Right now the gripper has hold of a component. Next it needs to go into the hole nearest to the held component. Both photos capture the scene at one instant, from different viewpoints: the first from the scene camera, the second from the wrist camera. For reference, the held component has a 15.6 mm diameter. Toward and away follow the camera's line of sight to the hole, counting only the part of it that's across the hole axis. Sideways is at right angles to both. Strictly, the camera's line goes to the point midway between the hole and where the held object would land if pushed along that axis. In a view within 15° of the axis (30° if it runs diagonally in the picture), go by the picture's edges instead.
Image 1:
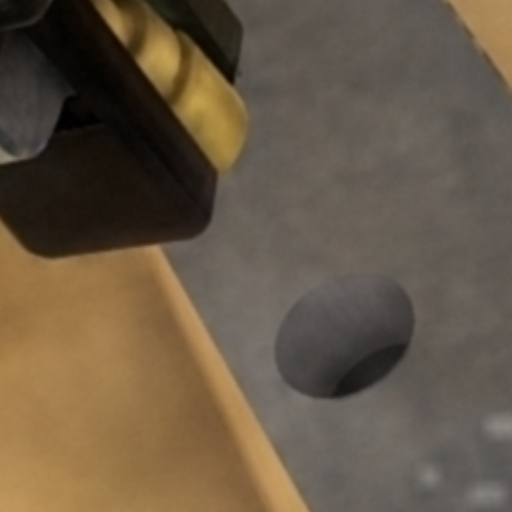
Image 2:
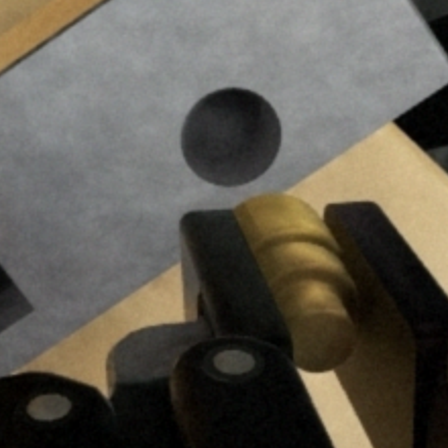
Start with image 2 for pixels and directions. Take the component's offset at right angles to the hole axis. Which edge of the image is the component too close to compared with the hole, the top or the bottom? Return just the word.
bottom
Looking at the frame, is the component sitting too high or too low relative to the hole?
Too low
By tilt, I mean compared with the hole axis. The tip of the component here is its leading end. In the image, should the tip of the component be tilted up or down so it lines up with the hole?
down
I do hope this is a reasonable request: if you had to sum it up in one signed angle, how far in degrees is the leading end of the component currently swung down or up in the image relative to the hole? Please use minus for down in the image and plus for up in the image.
+4°
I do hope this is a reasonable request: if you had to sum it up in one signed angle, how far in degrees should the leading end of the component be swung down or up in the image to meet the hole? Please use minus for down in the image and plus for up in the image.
-4°
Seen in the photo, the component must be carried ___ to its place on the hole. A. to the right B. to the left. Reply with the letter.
A
